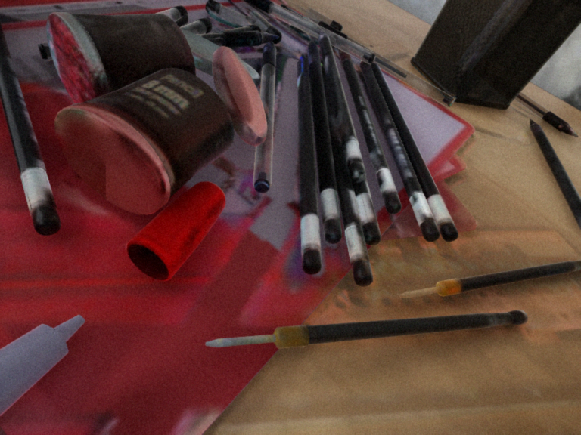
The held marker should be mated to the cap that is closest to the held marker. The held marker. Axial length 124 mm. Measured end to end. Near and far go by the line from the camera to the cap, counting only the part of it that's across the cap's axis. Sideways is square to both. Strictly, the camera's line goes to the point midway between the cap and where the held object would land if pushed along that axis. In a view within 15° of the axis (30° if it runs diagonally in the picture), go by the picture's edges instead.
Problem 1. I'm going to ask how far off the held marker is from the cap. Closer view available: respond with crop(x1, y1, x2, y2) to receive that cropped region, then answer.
crop(0, 185, 250, 435)
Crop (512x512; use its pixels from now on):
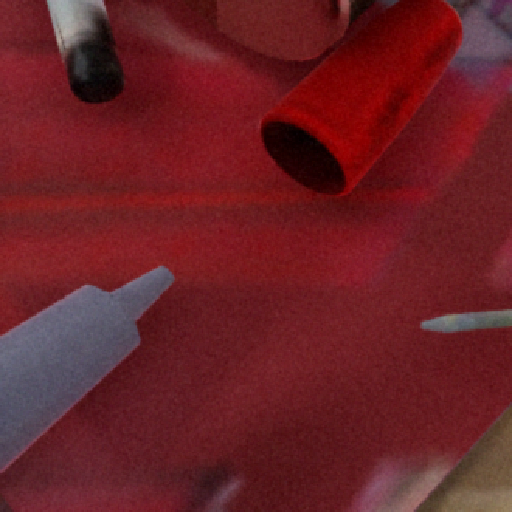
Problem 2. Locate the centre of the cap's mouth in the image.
(303, 158)
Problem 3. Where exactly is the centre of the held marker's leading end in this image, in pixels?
(167, 273)
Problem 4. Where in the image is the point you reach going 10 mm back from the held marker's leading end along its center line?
(84, 335)
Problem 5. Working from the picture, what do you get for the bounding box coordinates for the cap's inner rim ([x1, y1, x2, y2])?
[263, 122, 343, 192]
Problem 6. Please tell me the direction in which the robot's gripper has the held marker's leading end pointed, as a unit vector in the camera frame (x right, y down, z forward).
[0.50, -0.48, 0.72]
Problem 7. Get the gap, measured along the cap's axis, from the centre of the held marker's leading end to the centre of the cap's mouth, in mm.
23
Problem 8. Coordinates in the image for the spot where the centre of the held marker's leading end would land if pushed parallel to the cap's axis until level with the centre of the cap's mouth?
(297, 143)
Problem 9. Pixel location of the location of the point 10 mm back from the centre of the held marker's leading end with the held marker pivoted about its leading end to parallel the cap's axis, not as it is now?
(96, 345)
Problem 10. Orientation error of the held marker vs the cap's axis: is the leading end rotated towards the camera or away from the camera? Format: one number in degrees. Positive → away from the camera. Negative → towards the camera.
0
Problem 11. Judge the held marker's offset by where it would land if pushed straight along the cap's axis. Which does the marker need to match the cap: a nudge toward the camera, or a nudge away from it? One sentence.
It needs a nudge away from the camera.
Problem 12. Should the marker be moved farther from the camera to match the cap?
Yes
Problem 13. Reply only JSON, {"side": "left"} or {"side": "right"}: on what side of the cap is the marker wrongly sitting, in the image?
{"side": "left"}
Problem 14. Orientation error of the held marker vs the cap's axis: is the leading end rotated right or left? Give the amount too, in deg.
9° right
